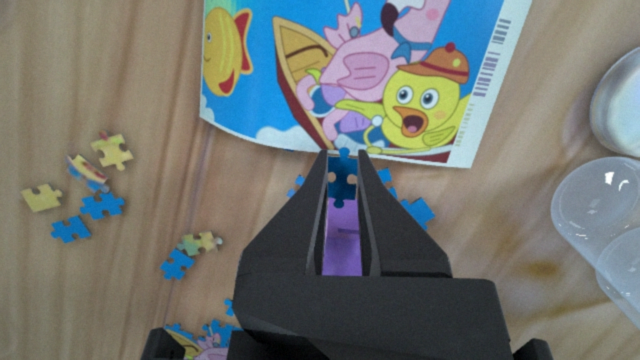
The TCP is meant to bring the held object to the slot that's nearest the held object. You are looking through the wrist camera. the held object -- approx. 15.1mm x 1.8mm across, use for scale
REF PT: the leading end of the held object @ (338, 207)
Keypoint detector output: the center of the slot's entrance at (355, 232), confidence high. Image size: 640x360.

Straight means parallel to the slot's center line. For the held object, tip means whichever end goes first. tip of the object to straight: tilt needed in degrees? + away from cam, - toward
+8°

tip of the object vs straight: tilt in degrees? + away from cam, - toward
-8°

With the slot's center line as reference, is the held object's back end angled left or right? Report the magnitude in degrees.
left, 1°

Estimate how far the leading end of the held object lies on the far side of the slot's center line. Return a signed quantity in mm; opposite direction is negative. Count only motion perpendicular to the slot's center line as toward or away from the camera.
0.0

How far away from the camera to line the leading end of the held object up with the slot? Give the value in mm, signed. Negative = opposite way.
0.0
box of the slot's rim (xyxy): [337, 228, 372, 236]
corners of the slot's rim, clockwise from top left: (337, 228), (372, 231), (372, 236), (337, 232)
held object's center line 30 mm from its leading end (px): (344, 147)
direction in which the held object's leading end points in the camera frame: [-0.09, 0.96, 0.27]

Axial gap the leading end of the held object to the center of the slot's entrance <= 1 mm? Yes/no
no
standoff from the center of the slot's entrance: 12.1 mm
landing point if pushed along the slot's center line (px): (335, 229)
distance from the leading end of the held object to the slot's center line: 9.8 mm
